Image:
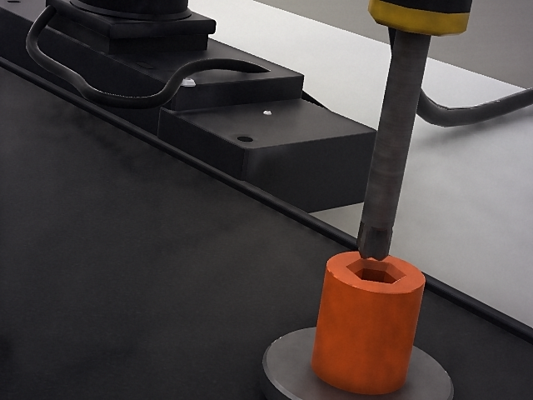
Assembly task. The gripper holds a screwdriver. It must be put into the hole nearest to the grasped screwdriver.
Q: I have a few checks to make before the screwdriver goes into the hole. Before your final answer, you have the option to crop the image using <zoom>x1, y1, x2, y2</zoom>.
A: <zoom>280, 150, 450, 320</zoom>
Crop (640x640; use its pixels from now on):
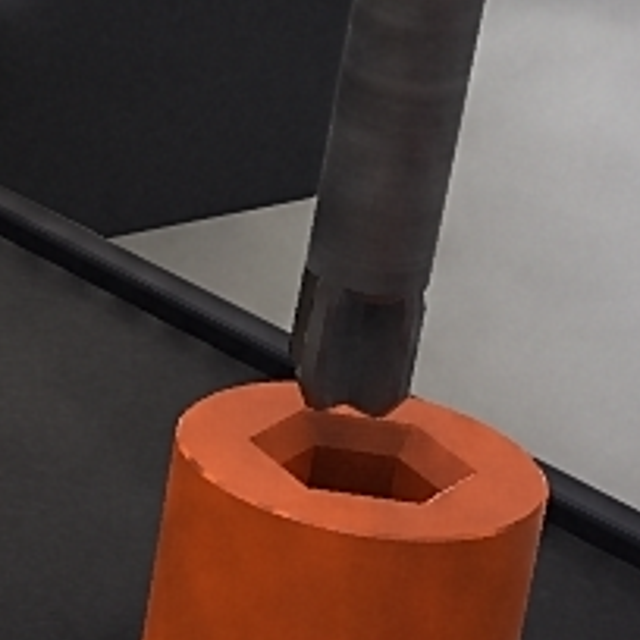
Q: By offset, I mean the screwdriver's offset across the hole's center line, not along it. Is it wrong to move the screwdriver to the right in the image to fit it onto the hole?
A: No
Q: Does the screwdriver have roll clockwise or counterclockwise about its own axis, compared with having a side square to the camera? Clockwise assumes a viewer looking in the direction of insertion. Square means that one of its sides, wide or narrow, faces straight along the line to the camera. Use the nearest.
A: Counterclockwise
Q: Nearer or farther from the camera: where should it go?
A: farther
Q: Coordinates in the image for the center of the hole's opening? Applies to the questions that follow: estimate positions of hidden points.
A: [362, 455]
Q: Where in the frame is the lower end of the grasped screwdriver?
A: [342, 400]
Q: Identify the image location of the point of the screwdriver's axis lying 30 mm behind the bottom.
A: [418, 9]
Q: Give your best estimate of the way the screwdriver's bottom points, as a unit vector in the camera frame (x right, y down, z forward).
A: [-0.15, 0.93, 0.33]
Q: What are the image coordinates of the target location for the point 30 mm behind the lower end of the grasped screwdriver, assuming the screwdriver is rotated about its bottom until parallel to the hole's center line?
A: [411, 10]
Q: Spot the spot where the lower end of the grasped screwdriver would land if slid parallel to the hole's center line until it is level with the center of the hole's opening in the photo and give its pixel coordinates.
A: [328, 481]
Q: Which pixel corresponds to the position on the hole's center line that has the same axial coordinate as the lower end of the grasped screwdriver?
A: [376, 375]
